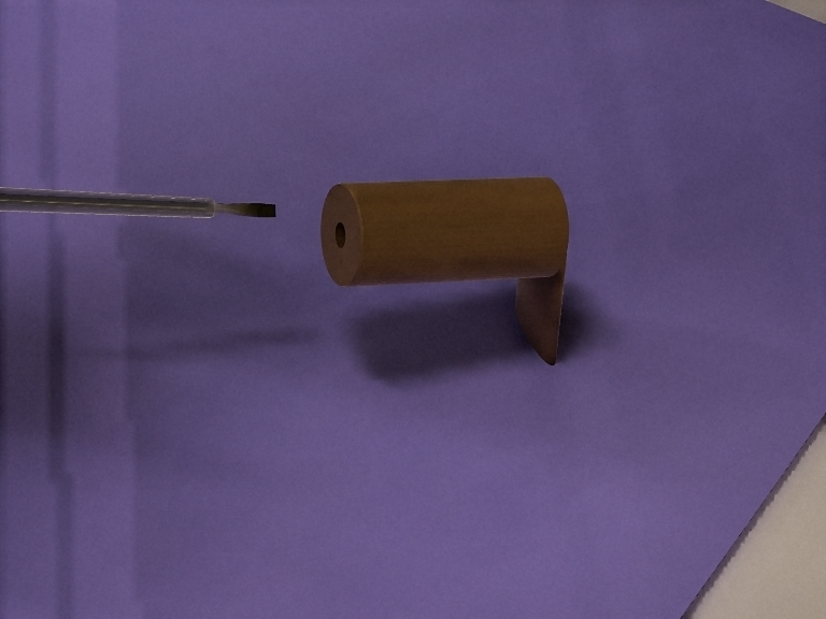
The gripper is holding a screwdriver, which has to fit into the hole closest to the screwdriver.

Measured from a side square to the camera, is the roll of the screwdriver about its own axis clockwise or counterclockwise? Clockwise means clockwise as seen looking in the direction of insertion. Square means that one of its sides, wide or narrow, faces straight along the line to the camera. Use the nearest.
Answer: Counterclockwise
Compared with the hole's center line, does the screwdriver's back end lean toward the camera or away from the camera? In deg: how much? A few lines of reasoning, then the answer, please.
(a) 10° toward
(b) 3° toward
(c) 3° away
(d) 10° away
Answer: If it were straight, the screwdriver would be seen about 68° from end-on
It's seen about 71° from end-on
Its back end leans 71 - 68 = 3° away from the camera, so its leading end points toward the camera
Final answer: c
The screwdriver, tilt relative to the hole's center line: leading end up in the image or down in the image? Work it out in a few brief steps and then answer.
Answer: Leading end at (275, 211)
50 mm back along its center line: (51, 201)
If it were straight, that would be at (54, 219)
The difference has a component of 17.9 px up in the image
At about 4.74 px/mm, that's 17.9 / 4.74 = 3.8 mm
Its back end leans asin(3.8 / 50) = 4° that way, so its leading end points down in the image
Final answer: Down
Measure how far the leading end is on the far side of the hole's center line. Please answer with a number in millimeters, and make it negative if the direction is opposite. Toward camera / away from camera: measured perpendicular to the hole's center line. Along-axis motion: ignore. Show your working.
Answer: Leading end at (275, 211), hole at (340, 235)
Gap along the axis ≈ 12.7 mm
Pushed straight in, it lands at (329, 209)
Its miss has a component of 10.2 px away from the camera
Scale that way ≈ 1.77 px/mm
Offset = 10.2 / 1.77 = 5.8 mm
Final answer: 5.8
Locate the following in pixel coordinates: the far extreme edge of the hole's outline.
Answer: (335, 235)
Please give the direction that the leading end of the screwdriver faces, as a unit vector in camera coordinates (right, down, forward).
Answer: [0.92, 0.03, 0.38]
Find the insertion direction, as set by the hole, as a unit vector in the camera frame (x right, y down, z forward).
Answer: [0.91, -0.05, 0.41]
